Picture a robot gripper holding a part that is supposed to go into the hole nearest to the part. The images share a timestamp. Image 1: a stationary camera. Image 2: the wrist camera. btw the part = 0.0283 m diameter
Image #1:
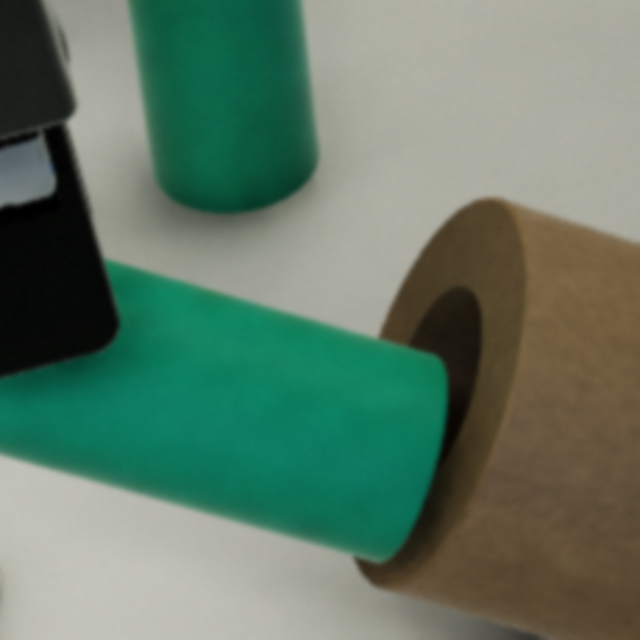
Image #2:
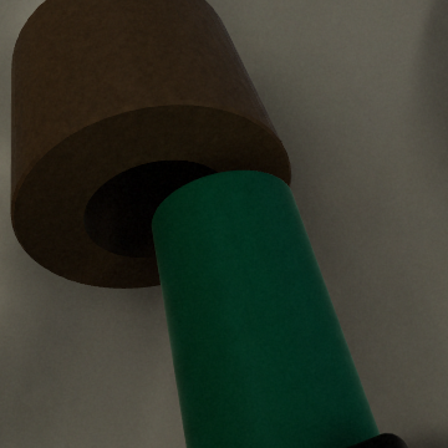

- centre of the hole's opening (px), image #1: (431, 390)
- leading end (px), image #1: (408, 459)
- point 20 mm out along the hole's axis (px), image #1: (295, 348)
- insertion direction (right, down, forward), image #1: [0.93, 0.29, 0.22]
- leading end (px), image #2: (222, 214)
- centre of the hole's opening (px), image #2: (160, 213)
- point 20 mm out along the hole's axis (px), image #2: (181, 302)
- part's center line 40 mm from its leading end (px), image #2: (278, 430)
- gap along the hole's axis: 3.0 mm
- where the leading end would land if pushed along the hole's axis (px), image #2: (219, 203)
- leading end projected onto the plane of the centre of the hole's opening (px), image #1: (429, 466)

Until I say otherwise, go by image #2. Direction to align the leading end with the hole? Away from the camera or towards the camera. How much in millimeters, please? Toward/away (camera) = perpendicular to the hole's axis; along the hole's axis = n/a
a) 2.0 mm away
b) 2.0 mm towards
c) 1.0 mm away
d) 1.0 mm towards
b

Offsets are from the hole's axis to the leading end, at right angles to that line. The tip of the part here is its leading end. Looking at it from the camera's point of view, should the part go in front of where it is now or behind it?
front

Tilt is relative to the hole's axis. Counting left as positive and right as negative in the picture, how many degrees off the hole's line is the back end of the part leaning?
3°

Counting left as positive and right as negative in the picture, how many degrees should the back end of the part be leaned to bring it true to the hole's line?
-3°

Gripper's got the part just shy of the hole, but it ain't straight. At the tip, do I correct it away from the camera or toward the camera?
Away

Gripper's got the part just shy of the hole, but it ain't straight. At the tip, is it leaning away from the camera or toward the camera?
Toward

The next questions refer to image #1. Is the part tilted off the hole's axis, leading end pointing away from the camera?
no

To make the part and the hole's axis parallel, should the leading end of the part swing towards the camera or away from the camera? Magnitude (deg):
away, 5°
